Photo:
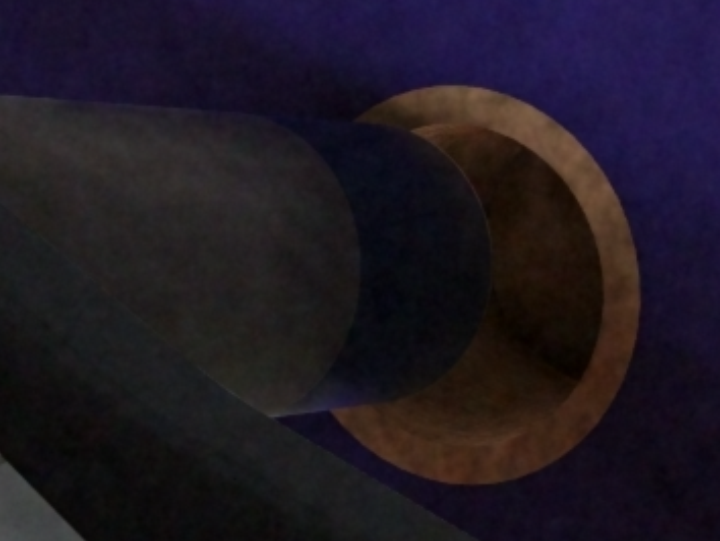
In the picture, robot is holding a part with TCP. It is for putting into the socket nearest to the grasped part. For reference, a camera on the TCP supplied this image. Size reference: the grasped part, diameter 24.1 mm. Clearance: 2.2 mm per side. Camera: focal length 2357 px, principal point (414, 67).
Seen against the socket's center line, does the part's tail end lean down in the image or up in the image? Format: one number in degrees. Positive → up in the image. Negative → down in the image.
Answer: 5

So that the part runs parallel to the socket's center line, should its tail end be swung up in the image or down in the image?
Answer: Down

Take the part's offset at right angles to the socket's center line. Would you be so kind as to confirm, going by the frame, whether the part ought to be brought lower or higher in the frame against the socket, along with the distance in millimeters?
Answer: Lower, 3.4 mm

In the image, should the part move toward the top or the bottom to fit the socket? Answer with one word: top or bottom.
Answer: bottom

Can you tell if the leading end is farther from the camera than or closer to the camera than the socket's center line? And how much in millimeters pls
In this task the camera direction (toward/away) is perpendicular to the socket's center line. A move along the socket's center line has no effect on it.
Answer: Farther, 3.0 mm
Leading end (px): (372, 262)
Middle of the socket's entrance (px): (454, 285)
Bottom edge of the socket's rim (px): (489, 444)
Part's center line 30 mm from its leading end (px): (169, 268)
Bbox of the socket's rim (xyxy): [315, 123, 603, 445]
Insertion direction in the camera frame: [0.47, -0.02, 0.88]
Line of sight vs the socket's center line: 28 degrees
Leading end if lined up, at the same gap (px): (410, 295)
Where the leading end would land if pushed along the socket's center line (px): (417, 253)
